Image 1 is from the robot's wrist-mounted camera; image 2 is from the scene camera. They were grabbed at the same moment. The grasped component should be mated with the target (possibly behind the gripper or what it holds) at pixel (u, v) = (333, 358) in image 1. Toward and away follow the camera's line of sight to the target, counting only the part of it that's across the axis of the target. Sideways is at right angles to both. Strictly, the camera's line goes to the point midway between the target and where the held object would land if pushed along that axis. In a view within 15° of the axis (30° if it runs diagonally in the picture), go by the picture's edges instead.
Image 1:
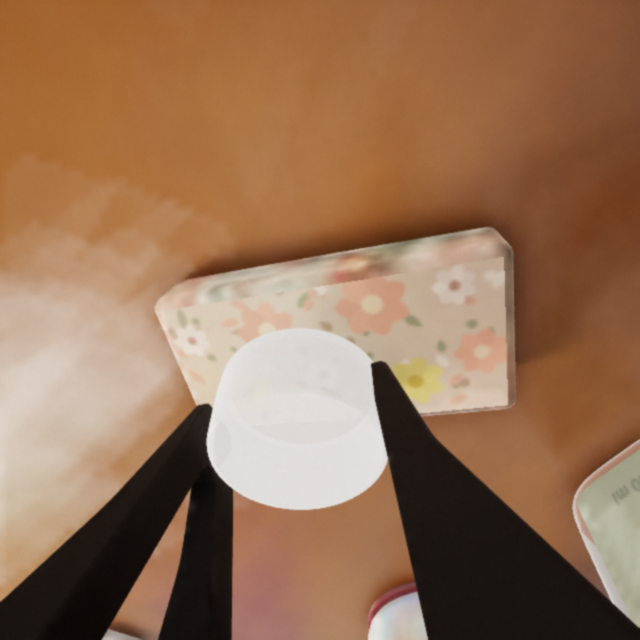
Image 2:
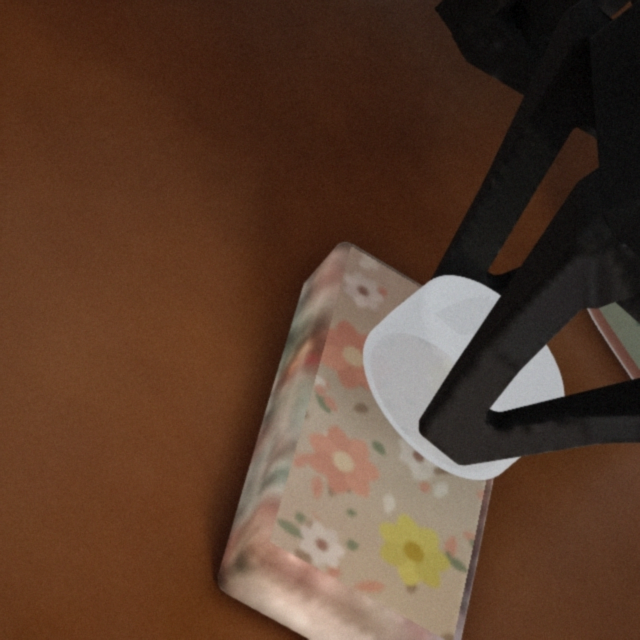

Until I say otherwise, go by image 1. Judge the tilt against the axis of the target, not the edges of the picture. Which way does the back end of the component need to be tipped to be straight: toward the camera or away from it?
The back end needs to be tipped toward the camera.

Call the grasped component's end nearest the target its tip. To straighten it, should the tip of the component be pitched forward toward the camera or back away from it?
The tip should be pitched back away from the camera.

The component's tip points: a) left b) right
a

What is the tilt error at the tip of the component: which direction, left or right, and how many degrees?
Left, 8°

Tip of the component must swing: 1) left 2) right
2

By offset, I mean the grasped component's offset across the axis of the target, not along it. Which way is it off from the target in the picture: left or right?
Left

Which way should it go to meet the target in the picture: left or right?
Right

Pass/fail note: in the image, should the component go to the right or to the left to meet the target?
To the right
